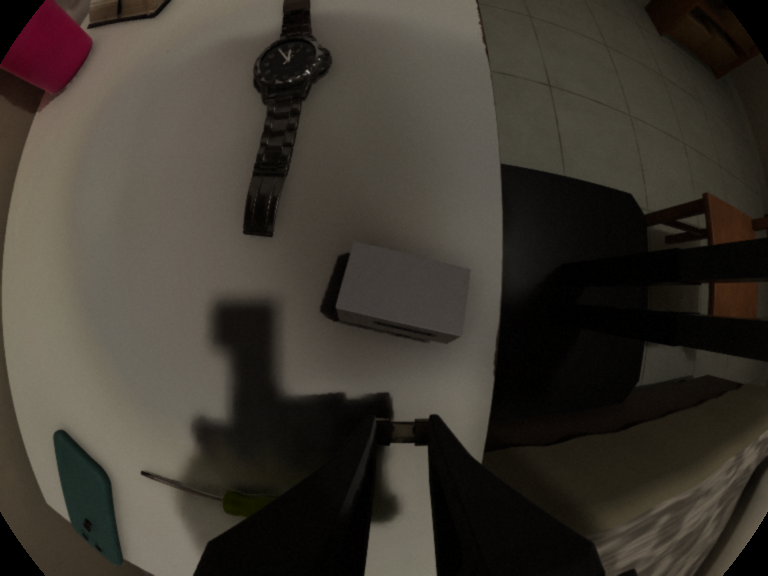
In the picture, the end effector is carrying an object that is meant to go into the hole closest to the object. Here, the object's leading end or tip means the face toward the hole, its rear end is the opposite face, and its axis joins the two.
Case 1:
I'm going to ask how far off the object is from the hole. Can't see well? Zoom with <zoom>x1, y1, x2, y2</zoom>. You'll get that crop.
<zoom>340, 300, 510, 470</zoom>
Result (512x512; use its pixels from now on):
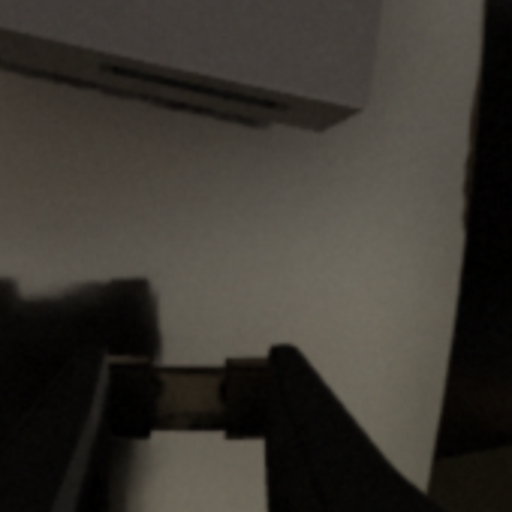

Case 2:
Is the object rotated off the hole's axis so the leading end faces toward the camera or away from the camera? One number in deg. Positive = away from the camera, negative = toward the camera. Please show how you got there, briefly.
If it were straight, the object would be seen about 94° from end-on
It's seen about 85° from end-on
Its rear end leans 94 - 85 = 9° toward the camera, so its leading end points away from the camera
Answer: 9

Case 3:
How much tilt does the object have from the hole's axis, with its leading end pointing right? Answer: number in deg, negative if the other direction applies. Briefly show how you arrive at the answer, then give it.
Leading end at (188, 357)
10 mm back along its center line: (187, 435)
If it were straight, that would be at (171, 433)
The difference has a component of 15.5 px right
At about 8.08 px/mm, that's 15.5 / 8.08 = 1.9 mm
Its rear end leans asin(1.9 / 10) = 11° that way, so its leading end points left
Answer: -11

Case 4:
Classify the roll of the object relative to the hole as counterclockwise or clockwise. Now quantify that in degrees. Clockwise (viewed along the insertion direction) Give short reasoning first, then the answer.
Across its leading end, its midline runs from (106, 356) to (270, 357)
Matched to the hole, that would run from (106, 355) to (268, 358)
So it's rolled about 8° counterclockwise
Answer: counterclockwise, 8°

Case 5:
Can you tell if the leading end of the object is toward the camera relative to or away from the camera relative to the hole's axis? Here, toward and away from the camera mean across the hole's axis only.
away

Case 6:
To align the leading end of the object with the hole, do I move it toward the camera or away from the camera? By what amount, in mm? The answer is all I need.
toward, 2.9 mm
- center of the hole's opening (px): (194, 87)
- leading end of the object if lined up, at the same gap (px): (139, 349)
